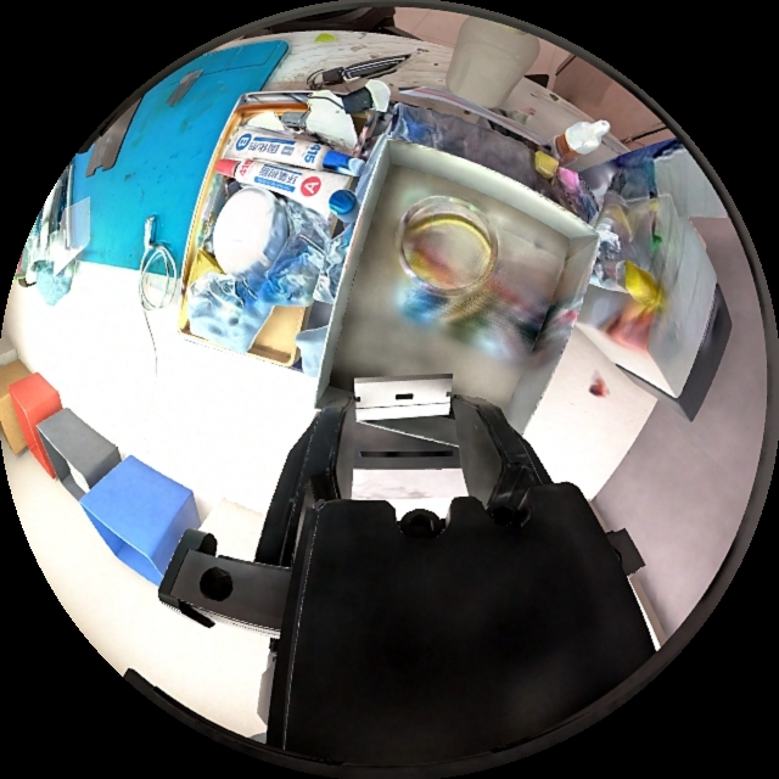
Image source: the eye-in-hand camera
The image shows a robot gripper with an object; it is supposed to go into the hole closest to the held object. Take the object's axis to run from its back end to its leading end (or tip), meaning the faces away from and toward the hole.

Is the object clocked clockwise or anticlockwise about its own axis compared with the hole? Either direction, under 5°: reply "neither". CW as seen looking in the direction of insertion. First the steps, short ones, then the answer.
Across its leading end, its midline runs from (356, 420) to (448, 414)
Matched to the hole, that would run from (356, 417) to (449, 417)
So it's rolled about 7° anticlockwise
So: anticlockwise
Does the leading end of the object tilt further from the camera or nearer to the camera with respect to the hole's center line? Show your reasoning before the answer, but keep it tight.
If it were straight, the object would be seen about 60° from end-on
It's seen about 55° from end-on
Its back end leans 60 - 55 = 5° nearer to the camera, so its leading end points further from the camera
So: further
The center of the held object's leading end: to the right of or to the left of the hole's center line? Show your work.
Leading end at (403, 417), hole at (407, 454)
Gap along the axis ≈ 17.8 mm
Pushed straight in, it lands at (402, 451)
Its miss has a component of 4.9 px to the left
Scale that way ≈ 2.24 px/mm
Offset = 4.9 / 2.24 = 2.2 mm
So: left
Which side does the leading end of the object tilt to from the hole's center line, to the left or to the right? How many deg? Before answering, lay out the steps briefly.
Leading end at (403, 417)
10 mm back along its center line: (404, 396)
If it were straight, that would be at (404, 395)
The difference has a component of 0.1 px to the right
At about 2.51 px/mm, that's 0.1 / 2.51 = 0.0 mm
Its back end leans asin(0.0 / 10) = 0° that way
So: 0°
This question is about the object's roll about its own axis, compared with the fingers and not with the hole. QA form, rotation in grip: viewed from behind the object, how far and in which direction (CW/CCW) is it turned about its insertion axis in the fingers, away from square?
6° CCW
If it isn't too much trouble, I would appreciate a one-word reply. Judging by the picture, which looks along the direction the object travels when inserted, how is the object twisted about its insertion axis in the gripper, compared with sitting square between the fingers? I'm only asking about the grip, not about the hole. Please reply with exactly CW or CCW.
CCW
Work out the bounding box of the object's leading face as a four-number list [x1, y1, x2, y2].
[356, 413, 448, 421]
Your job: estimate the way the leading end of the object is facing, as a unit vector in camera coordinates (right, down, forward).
[0.00, 0.87, 0.49]
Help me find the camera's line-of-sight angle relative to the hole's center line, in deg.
53
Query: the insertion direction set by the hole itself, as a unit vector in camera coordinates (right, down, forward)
[0.00, 0.92, 0.40]
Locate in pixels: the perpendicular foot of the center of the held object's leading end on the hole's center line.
(408, 419)
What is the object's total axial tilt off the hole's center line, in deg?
5
